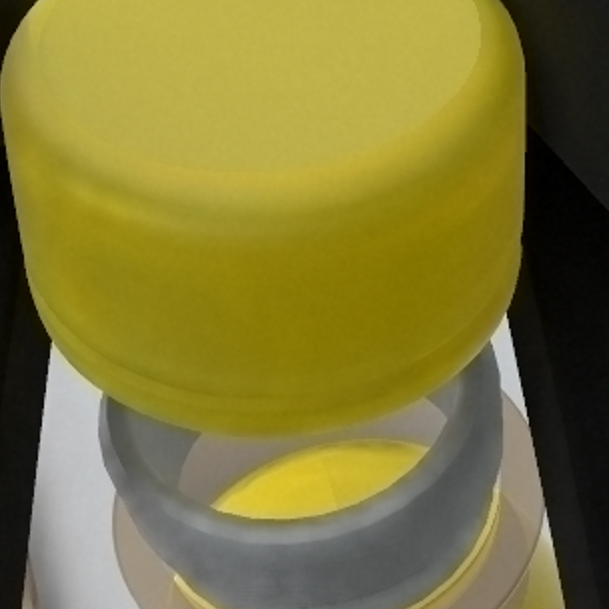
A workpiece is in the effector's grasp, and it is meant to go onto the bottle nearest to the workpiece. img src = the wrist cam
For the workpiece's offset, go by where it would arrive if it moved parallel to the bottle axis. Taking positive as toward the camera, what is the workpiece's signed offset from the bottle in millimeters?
-4.9 mm
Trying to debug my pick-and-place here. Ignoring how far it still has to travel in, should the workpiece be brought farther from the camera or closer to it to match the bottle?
Closer
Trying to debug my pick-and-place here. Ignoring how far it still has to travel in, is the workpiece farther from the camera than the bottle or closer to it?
Farther
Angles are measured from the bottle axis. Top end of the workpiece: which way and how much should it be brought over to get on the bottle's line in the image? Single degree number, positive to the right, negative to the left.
-7°
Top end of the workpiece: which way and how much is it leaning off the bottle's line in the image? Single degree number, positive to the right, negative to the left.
7°
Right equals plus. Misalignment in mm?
1.1 mm
